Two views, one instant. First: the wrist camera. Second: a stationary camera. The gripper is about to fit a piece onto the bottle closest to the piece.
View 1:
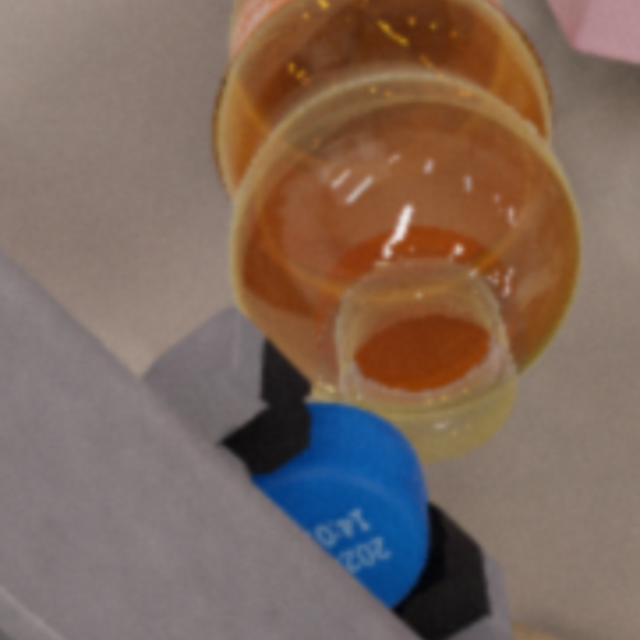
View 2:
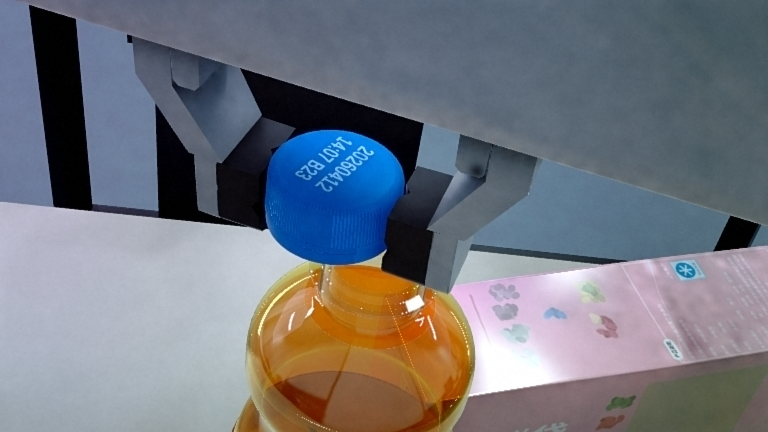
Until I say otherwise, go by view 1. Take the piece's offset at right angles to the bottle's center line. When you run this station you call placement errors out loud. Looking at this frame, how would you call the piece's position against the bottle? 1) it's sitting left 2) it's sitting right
1

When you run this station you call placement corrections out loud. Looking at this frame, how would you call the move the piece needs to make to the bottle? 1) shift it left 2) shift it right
2

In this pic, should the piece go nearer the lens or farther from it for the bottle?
Nearer

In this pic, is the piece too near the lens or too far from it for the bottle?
Too far
